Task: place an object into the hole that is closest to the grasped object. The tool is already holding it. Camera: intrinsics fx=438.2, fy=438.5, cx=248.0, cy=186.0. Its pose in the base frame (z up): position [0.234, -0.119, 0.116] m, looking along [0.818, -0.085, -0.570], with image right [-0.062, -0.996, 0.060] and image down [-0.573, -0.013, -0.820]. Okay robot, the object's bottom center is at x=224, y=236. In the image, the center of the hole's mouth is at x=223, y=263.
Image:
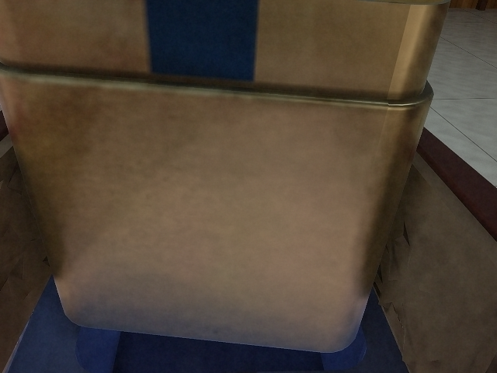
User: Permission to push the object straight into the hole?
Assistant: No. Turn the object 8.5 deg counterclockwise, as seen from its rear end. Then push it straight in.

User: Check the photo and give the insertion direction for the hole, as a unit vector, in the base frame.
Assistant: [0.00, 0.00, -1.00]

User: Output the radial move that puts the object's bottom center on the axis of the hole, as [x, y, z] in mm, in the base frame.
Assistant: [0.0, 0.0, 0.0]

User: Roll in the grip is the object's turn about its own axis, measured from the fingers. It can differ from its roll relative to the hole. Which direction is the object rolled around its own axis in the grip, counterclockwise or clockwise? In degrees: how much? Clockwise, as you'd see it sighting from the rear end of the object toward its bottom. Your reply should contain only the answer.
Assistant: 7.5 deg clockwise

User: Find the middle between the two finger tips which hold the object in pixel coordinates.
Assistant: x=214, y=176

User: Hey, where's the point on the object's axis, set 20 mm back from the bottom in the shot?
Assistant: x=226, y=147

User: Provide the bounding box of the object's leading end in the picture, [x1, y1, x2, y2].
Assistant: [50, 161, 361, 358]

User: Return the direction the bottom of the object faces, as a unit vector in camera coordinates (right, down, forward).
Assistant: [-0.05, 0.81, 0.59]

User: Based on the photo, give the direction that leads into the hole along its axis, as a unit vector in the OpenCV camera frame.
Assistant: [-0.06, 0.82, 0.57]

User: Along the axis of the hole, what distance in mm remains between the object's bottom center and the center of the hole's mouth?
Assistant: 7.1 mm

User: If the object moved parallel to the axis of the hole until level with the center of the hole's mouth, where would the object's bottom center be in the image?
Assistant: x=223, y=263

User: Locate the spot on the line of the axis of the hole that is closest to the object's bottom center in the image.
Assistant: x=224, y=236
